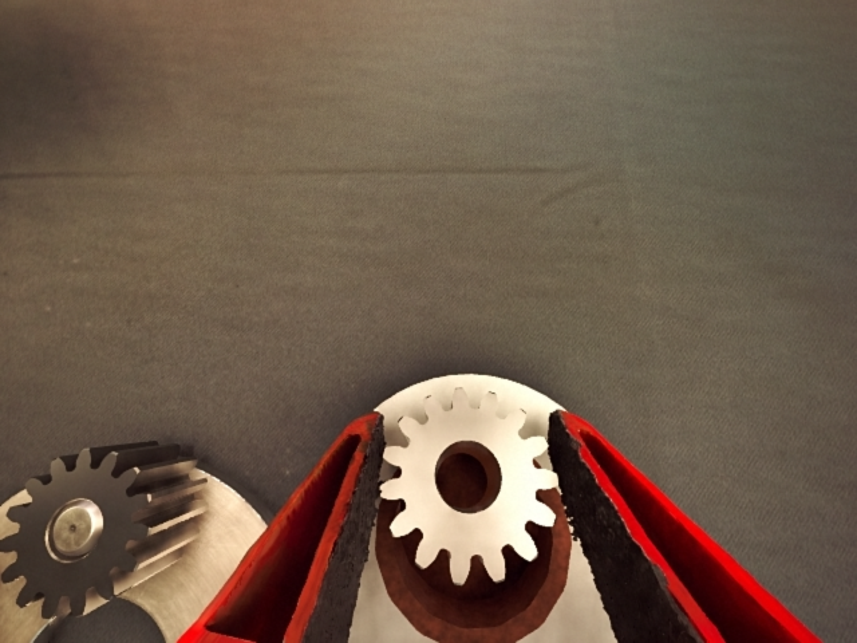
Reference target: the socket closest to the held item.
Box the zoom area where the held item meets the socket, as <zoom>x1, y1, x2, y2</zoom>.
<zoom>240, 213, 670, 643</zoom>
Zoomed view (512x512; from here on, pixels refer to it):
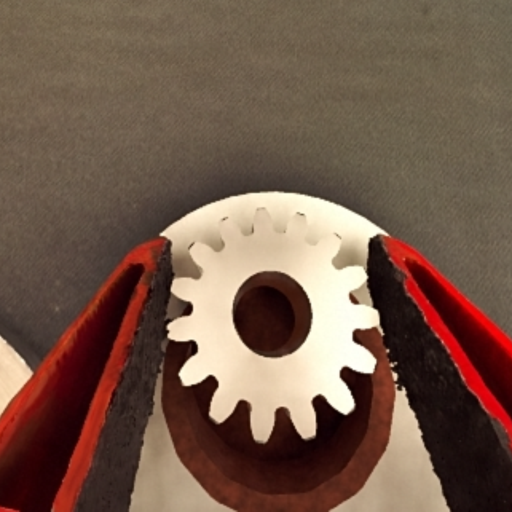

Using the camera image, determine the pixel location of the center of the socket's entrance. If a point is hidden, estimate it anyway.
(276, 383)

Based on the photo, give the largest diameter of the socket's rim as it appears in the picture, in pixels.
212 px

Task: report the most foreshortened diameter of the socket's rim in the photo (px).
188 px

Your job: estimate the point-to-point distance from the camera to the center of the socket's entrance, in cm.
12.5 cm

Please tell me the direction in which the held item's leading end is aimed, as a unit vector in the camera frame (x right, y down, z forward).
[0.03, 0.45, 0.89]

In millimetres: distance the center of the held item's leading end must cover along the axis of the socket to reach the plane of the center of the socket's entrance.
5.5 mm

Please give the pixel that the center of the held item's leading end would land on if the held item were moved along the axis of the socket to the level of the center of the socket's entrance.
(263, 313)

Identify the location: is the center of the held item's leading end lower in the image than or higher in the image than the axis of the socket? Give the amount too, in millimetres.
Higher, 16.5 mm

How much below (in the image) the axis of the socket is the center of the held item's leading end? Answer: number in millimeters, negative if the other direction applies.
-16.5

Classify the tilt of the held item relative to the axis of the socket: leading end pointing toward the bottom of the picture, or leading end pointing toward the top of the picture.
Down

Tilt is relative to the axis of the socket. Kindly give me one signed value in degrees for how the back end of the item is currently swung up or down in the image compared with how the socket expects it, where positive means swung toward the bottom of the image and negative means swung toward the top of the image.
-13°
